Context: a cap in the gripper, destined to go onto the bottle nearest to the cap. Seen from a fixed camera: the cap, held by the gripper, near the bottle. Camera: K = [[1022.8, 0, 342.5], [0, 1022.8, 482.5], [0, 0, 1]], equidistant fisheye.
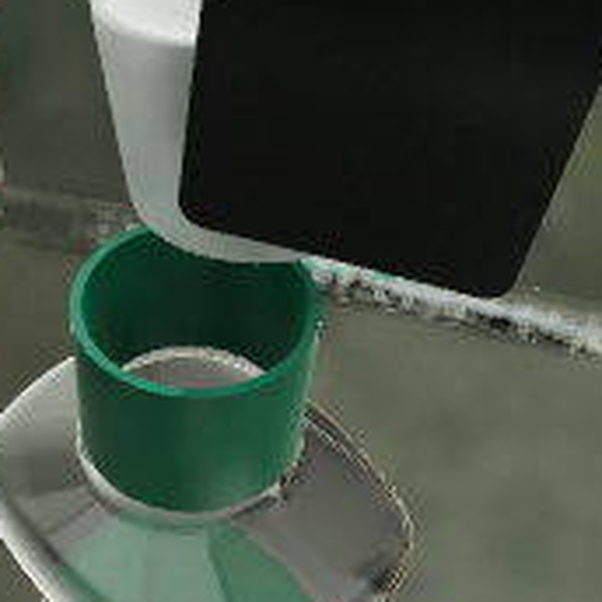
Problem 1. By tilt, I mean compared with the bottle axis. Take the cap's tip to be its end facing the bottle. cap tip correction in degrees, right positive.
-10
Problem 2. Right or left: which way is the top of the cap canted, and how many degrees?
Left, 10 degrees
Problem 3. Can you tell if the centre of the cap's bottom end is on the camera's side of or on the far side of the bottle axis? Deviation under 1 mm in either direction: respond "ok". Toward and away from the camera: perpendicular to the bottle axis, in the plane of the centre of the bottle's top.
Far side
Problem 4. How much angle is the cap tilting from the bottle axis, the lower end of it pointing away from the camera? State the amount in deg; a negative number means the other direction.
0
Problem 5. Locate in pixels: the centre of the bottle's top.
[196, 299]
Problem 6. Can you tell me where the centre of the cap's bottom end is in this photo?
[275, 164]
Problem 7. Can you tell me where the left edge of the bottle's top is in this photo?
[69, 292]
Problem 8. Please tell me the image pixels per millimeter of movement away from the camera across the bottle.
8.9
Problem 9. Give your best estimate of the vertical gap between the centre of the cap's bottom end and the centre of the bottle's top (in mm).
8 mm
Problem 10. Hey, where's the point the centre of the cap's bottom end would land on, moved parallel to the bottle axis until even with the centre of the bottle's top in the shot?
[266, 242]
